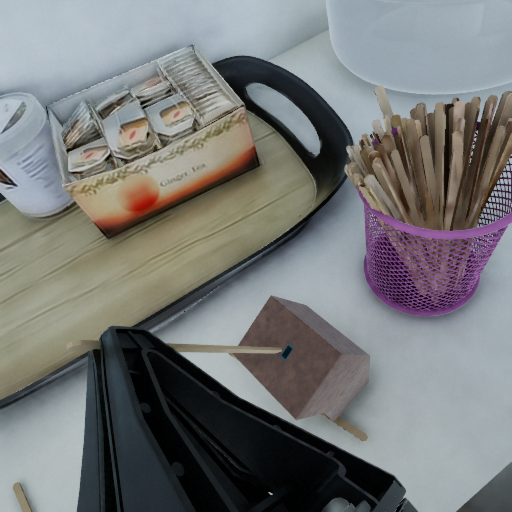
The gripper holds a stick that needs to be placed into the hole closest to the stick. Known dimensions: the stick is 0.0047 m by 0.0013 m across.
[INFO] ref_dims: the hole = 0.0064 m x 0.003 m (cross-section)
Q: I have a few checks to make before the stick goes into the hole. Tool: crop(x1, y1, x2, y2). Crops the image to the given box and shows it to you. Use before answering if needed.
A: crop(220, 290, 320, 390)
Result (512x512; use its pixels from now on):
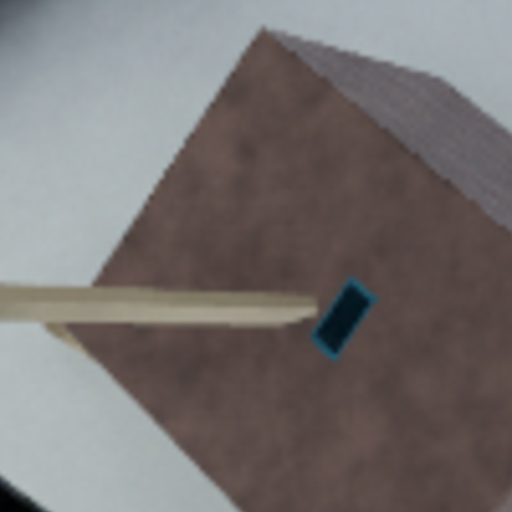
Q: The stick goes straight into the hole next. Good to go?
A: Not yet. Turn the stick 34 deg counterclockwise, as seen from its back end. Then guide it straight in.
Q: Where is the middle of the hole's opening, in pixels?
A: [342, 318]
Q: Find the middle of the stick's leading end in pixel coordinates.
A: [303, 310]
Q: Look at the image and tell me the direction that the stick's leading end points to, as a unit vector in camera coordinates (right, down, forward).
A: [0.53, 0.21, 0.82]
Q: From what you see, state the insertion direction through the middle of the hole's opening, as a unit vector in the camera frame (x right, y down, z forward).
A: [0.53, 0.23, 0.82]
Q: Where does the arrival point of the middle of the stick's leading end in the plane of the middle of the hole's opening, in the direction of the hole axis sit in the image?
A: [346, 312]
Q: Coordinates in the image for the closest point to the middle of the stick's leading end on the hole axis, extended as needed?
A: [299, 316]
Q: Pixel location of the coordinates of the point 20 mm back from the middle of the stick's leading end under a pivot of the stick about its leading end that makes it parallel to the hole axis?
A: [190, 304]
